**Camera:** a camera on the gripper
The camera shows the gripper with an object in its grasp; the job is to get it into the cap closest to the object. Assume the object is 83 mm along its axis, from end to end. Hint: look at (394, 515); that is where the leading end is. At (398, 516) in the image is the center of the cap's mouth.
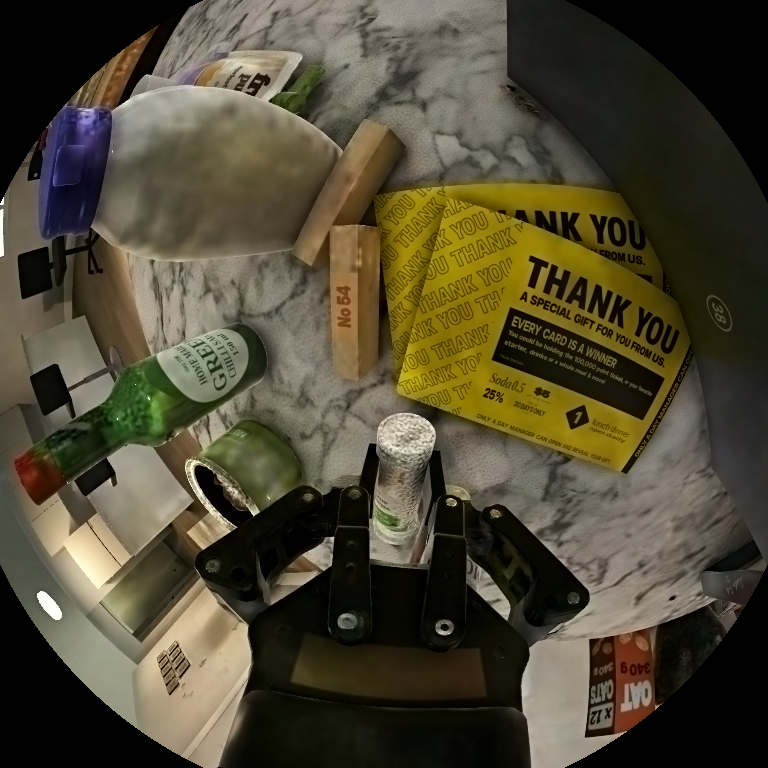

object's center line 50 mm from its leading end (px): (400, 473)
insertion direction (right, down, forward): [-0.09, 0.90, 0.42]
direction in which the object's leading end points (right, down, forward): [-0.05, 0.82, 0.58]
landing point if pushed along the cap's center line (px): (393, 518)
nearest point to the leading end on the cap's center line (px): (398, 513)
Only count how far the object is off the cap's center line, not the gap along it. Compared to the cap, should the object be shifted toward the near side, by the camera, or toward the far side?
Toward the far side, 2.8 mm.
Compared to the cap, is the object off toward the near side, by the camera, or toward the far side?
Toward the near side, 2.8 mm.
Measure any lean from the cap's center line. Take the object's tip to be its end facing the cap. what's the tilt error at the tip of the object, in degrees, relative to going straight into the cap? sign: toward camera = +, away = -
-11°
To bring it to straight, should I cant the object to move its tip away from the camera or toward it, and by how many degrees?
Tip toward the camera, 11°
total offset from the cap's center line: 3.9 mm
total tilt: 11°
